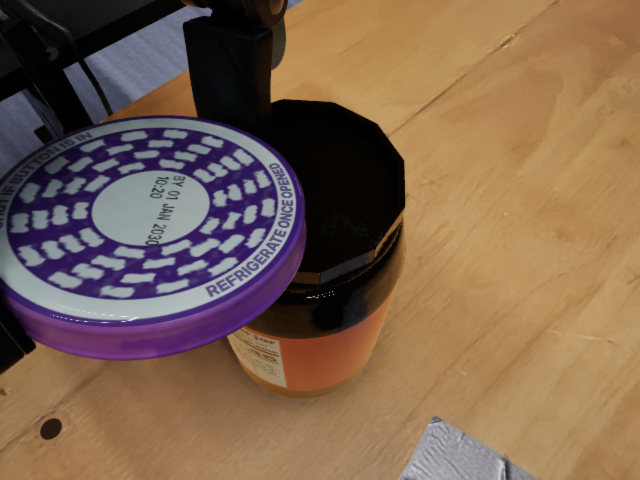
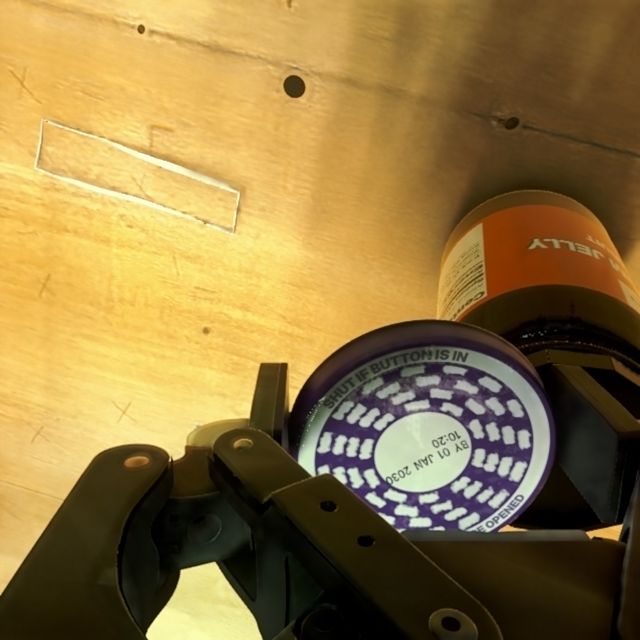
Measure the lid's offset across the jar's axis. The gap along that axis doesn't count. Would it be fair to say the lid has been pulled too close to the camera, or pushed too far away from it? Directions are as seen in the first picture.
pulled
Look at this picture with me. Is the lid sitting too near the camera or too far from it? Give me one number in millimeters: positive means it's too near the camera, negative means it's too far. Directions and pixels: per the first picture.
+16.0 mm
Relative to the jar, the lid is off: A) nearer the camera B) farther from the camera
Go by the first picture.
A
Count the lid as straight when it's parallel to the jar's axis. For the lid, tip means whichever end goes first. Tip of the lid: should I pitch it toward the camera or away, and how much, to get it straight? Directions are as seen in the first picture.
Away, 12°
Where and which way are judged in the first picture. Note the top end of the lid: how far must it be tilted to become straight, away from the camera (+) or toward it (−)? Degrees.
-12°
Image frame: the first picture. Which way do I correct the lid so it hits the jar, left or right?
right
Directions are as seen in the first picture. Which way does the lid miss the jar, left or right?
left
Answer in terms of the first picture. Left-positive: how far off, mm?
36.8 mm
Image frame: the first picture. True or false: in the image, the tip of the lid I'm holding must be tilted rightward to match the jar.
True
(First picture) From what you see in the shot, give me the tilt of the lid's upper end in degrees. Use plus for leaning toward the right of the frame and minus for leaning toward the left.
8°
